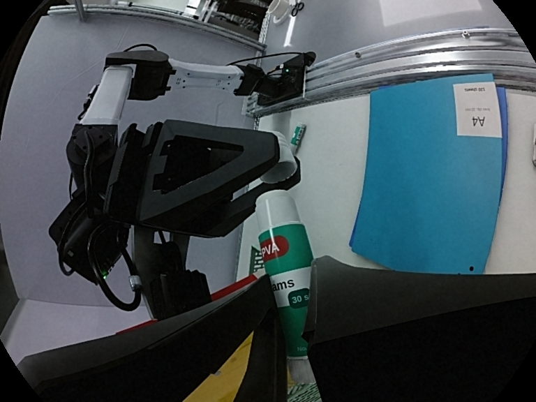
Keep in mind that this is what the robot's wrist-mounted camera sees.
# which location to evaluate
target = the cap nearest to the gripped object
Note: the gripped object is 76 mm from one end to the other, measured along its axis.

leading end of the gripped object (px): (273, 198)
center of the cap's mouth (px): (278, 172)
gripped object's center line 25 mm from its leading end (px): (286, 253)
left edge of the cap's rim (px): (261, 178)
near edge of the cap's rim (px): (275, 162)
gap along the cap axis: 15.1 mm
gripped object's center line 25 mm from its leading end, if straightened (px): (291, 252)
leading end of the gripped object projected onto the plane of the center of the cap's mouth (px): (263, 170)
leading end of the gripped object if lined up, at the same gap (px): (288, 198)
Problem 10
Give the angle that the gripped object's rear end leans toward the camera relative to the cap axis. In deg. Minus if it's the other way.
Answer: 1.3
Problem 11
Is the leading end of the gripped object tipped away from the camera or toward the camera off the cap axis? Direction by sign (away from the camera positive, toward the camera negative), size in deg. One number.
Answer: 1.3
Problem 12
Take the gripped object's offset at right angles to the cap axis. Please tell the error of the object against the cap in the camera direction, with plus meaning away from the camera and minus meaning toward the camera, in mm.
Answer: -6.4 mm
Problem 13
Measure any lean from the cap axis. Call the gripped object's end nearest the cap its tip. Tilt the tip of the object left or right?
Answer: Left
